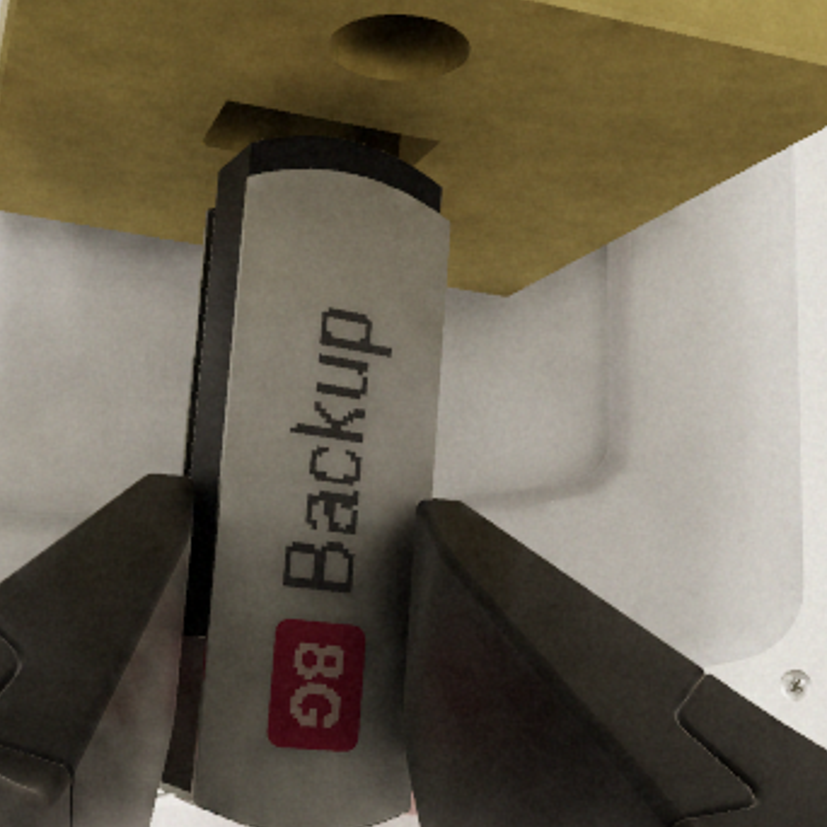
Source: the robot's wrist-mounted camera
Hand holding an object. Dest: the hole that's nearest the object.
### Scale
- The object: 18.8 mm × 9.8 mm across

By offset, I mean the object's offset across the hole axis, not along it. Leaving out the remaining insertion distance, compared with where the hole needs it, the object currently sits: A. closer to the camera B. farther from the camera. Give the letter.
A
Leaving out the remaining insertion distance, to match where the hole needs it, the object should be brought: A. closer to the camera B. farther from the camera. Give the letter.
B
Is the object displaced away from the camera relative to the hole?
No
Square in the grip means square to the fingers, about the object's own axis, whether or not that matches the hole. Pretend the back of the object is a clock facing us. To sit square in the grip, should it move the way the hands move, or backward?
It should move backward, 20°.
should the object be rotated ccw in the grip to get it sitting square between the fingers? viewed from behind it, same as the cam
yes
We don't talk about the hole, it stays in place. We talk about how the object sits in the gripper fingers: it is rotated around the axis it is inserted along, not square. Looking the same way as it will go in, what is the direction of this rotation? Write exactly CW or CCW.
CW
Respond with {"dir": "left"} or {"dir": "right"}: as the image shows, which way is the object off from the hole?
{"dir": "right"}
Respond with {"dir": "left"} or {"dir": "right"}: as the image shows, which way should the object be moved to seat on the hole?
{"dir": "left"}
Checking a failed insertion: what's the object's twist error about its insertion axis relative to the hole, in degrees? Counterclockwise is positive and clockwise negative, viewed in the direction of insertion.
-8°
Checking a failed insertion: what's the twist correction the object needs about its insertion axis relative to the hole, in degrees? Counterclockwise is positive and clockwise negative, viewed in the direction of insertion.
8°
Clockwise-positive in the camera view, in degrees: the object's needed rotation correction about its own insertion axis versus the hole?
-8°
